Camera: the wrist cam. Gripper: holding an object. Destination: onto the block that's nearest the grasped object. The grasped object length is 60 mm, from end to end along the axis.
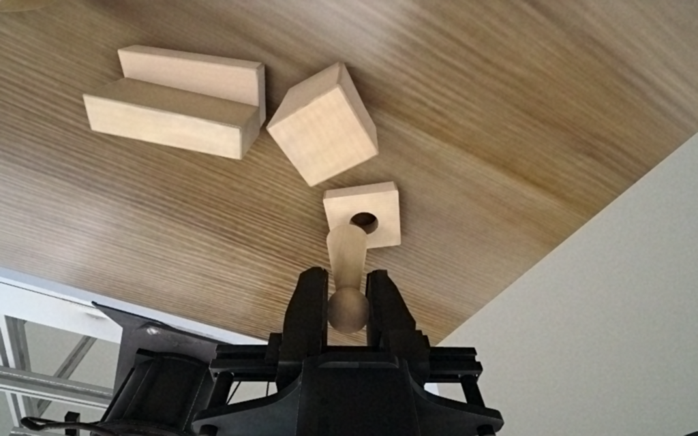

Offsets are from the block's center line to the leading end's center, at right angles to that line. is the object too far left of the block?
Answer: yes
